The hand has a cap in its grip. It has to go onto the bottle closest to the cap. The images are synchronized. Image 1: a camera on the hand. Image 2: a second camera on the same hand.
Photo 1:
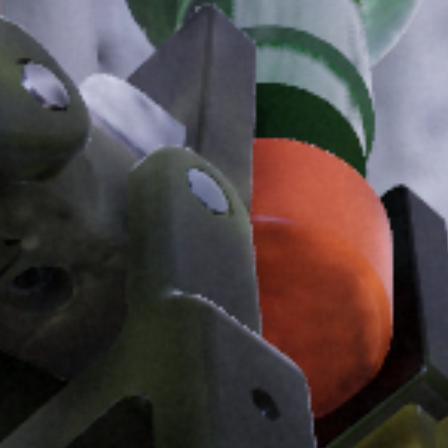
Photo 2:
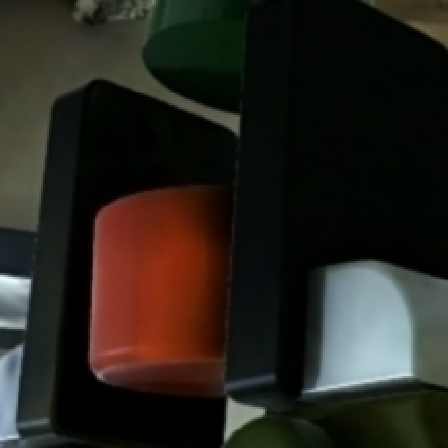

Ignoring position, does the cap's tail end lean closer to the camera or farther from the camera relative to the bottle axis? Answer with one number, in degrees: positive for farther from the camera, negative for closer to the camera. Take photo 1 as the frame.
7
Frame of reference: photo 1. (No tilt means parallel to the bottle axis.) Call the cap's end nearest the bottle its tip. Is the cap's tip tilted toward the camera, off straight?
Yes.
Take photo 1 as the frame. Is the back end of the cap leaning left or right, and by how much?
Left, 2°
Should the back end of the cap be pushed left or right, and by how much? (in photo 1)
Right, 2°
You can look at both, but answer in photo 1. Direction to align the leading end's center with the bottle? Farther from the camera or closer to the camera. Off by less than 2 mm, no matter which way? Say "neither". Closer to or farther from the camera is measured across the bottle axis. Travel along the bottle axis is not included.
neither
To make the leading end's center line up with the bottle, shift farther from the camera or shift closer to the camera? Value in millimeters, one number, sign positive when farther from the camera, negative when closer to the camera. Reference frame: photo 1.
-0.1
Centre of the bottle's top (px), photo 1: [266, 176]
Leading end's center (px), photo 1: [268, 242]
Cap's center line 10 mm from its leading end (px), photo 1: [262, 299]
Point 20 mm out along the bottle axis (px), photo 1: [264, 258]
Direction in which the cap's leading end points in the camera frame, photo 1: [0.09, -0.54, 0.84]
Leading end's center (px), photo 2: [229, 224]
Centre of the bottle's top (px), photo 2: [252, 73]
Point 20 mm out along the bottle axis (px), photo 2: [222, 261]
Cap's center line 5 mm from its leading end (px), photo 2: [228, 274]
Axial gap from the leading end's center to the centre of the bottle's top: 16.3 mm
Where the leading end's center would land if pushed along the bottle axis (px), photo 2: [253, 72]
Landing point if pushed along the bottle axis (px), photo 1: [269, 177]
